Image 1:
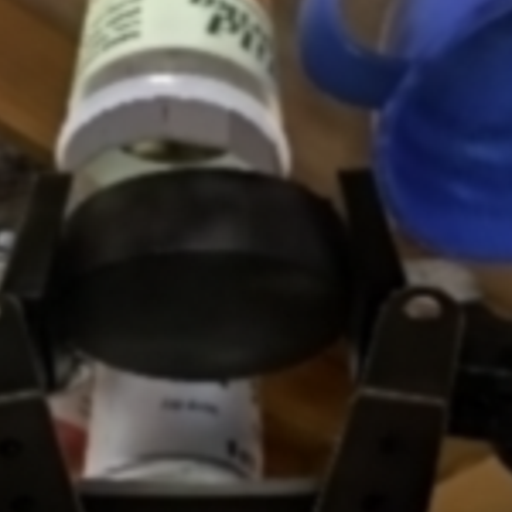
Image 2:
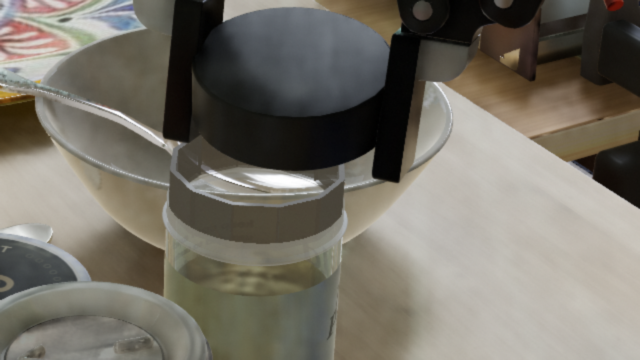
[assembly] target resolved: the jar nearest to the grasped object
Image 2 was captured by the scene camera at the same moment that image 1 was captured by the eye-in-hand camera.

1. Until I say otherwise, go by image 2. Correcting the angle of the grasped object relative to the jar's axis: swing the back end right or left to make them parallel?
Right
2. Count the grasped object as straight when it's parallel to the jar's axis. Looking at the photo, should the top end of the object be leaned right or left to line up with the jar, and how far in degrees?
Right, 2°
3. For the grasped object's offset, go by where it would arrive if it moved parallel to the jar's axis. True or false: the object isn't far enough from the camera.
False
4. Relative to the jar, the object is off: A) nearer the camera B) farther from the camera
B
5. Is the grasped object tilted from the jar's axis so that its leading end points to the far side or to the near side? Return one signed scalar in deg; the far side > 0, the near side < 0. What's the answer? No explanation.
9
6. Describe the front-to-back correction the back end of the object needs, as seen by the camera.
Leaning away from the camera
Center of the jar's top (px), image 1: [170, 219]
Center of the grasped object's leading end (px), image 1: [203, 250]
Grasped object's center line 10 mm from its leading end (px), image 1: [203, 298]
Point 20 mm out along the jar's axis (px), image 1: [166, 300]
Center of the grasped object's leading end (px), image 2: [293, 110]
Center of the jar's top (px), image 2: [258, 163]
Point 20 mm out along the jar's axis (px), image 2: [262, 92]
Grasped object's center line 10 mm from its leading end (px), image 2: [293, 77]
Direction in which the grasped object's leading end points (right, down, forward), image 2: [-0.03, 0.80, 0.60]
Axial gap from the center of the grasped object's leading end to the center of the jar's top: 13.5 mm
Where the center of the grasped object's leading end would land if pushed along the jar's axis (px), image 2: [290, 157]
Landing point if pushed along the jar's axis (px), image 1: [204, 196]
